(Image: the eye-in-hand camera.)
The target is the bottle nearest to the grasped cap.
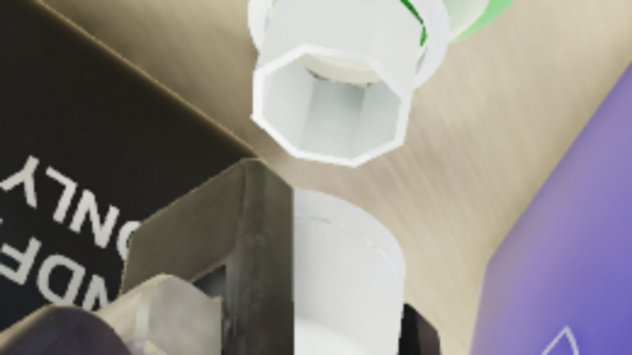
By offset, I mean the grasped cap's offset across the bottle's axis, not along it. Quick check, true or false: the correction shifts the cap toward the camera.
True
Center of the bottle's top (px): (330, 108)
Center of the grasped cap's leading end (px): (296, 259)
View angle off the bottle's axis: 44°
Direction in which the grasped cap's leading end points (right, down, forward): [0.10, -0.72, 0.69]
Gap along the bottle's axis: 24.9 mm
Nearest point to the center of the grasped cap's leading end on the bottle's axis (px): (301, 236)
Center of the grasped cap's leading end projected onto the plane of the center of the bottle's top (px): (324, 132)
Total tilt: 1°
